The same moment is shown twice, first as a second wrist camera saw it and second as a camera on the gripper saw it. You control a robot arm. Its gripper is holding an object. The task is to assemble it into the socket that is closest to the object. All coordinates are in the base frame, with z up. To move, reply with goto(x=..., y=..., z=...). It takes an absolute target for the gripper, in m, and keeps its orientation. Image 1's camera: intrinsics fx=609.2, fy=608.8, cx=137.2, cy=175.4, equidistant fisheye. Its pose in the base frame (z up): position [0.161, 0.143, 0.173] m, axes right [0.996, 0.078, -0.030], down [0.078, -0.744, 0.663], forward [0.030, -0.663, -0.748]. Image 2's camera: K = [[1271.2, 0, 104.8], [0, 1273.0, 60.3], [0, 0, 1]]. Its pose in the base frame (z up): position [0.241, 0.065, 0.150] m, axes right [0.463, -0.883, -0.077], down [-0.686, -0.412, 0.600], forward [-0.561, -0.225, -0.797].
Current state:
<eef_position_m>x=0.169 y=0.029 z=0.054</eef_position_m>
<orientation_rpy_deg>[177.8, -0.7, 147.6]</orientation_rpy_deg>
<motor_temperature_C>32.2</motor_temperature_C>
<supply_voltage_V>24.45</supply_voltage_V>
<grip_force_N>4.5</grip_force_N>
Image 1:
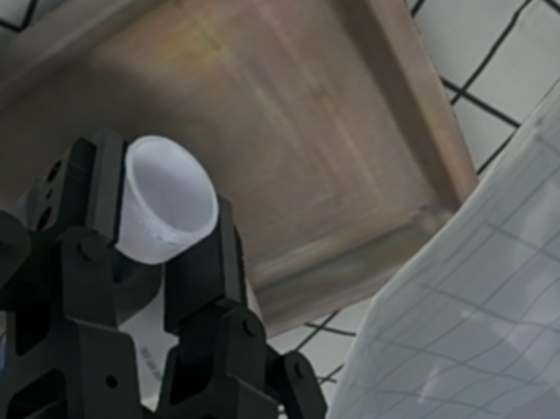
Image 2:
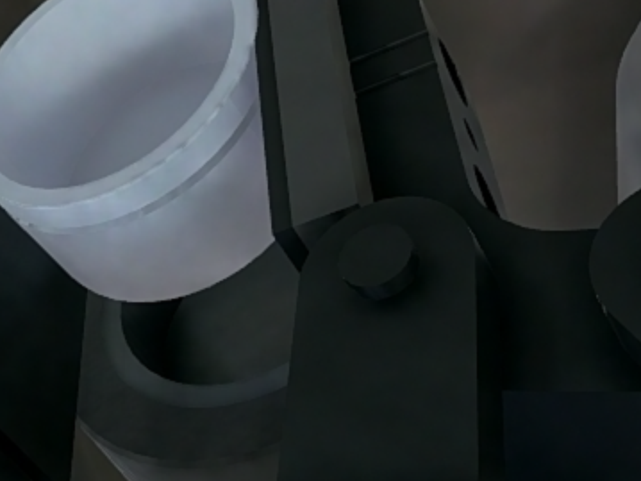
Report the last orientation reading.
[177.8, -0.7, 147.6]
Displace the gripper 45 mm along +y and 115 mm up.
goto(x=0.169, y=0.074, z=0.169)
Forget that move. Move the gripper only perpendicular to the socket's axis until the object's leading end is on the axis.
goto(x=0.168, y=0.030, z=0.051)
